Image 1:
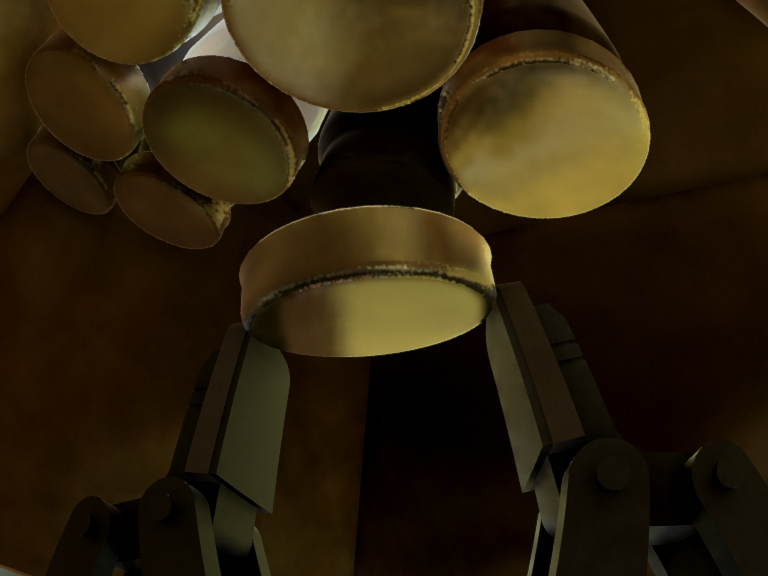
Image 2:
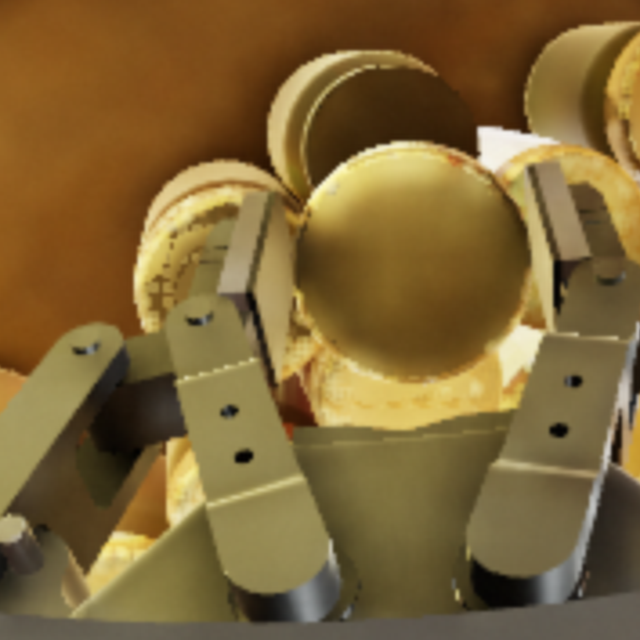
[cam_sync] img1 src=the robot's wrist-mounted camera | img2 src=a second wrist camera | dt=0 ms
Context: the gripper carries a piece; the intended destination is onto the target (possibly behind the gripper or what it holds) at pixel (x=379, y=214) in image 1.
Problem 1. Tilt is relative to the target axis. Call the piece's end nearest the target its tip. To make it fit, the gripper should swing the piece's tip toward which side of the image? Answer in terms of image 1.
Right

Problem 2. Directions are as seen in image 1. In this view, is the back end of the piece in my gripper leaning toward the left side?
No

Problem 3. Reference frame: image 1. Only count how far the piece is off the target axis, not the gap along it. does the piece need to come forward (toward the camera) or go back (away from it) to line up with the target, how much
back, 20 mm

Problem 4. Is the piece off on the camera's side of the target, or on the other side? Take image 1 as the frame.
the camera's side
